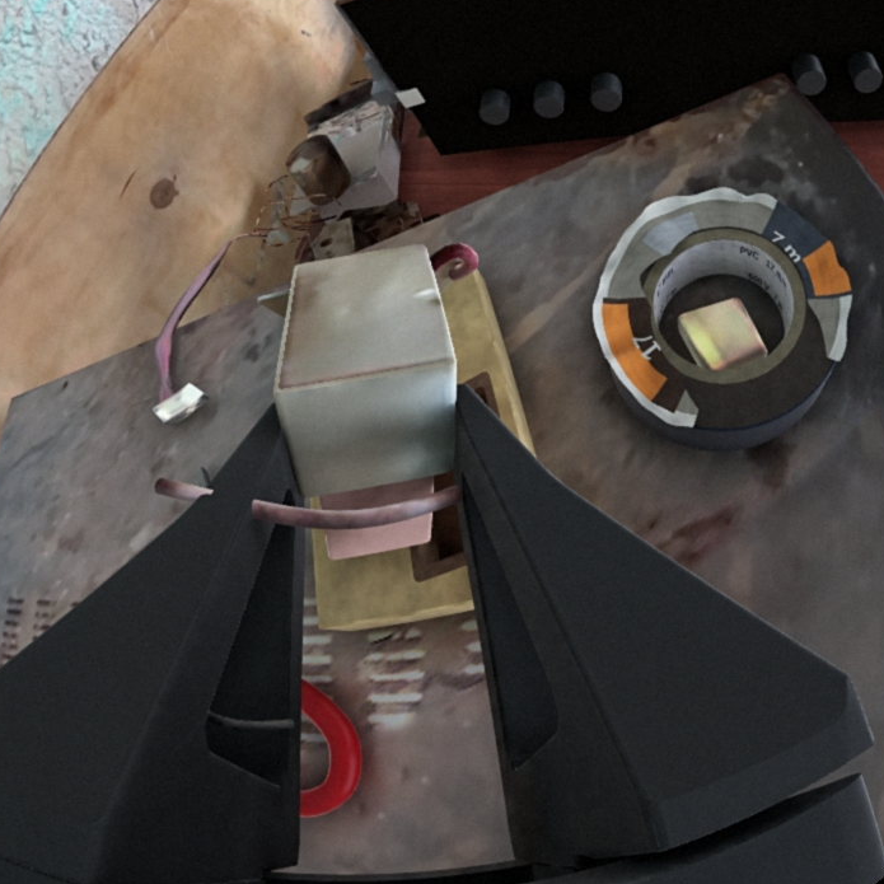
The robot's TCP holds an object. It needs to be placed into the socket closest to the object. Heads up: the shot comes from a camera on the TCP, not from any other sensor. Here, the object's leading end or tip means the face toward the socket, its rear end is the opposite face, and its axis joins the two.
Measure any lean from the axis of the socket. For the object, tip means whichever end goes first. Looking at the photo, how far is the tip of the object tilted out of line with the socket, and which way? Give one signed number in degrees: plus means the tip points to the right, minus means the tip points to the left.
-21°
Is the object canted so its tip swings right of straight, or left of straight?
Left
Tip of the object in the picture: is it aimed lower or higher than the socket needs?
lower
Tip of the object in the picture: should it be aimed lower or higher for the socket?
higher
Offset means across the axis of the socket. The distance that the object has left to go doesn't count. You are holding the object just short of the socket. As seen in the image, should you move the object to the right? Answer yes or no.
Yes
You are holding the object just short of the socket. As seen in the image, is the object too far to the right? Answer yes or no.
No
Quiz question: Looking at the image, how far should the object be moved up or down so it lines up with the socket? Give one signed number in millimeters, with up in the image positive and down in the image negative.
+3 mm
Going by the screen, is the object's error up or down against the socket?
The error is down on the screen.
